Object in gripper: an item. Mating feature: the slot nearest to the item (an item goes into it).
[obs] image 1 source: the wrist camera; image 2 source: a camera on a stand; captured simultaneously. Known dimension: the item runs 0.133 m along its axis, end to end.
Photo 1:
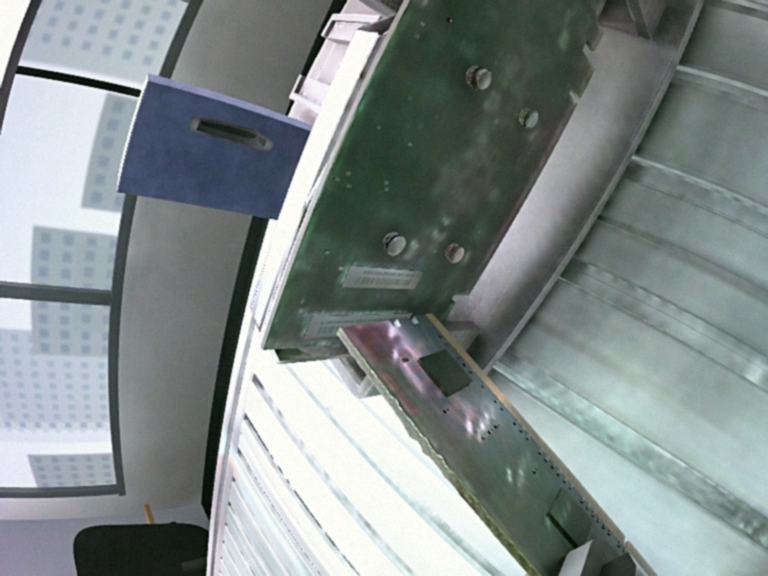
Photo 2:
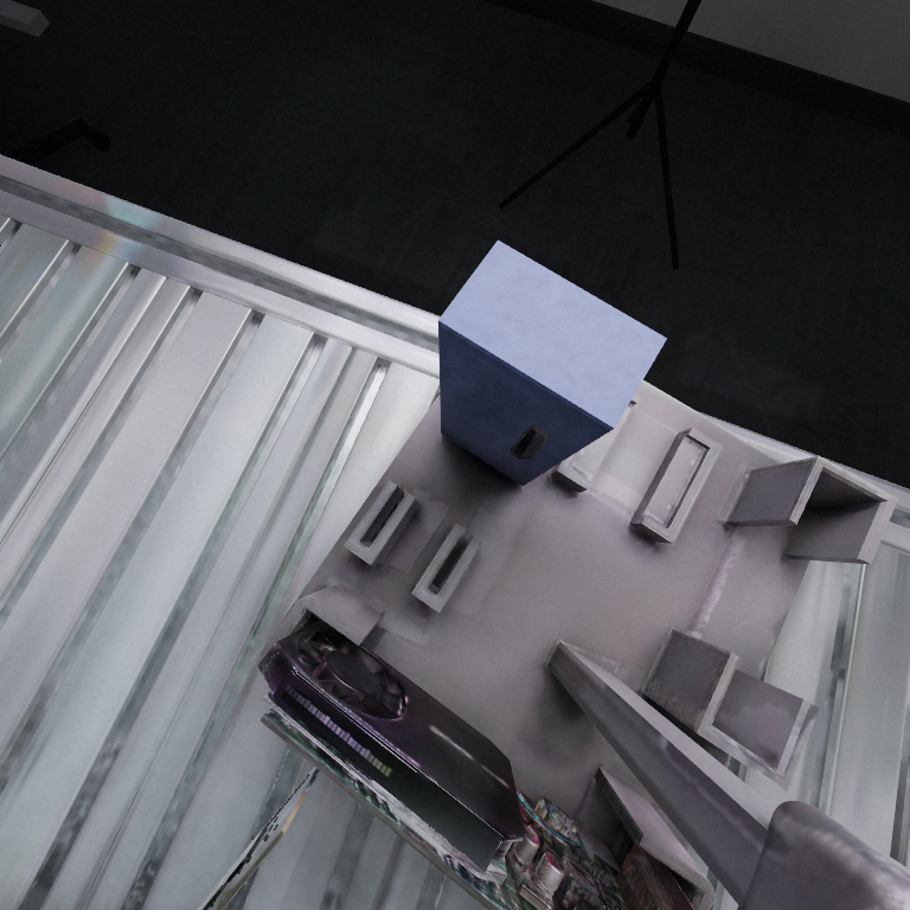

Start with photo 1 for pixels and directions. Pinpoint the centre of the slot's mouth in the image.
(233, 133)

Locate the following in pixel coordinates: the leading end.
(391, 321)

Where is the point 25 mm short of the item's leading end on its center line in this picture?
(470, 416)

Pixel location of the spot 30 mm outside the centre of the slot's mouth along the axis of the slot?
(249, 152)

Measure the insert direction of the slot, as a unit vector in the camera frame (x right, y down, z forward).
[-0.54, -0.59, 0.60]

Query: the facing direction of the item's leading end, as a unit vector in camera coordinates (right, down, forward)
[-0.58, -0.69, 0.44]

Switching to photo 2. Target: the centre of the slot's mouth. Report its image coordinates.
(528, 446)

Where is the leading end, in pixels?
(308, 787)

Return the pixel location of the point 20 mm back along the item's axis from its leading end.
(266, 838)

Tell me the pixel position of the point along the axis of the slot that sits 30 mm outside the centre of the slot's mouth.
(484, 515)

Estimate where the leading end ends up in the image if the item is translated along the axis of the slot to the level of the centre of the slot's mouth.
(525, 446)

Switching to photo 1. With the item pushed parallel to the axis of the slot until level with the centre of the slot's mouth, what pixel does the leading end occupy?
(236, 135)

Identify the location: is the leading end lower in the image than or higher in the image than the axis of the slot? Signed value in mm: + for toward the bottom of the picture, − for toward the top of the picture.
1.9

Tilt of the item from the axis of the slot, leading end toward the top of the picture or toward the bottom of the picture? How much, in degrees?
10° up

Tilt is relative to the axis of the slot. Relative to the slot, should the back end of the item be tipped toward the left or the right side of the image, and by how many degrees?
Toward the left side, 4 degrees

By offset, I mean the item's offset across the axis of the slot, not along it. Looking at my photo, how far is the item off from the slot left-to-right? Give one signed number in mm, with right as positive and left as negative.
+1.4 mm

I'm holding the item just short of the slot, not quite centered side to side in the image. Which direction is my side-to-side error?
Rightward.
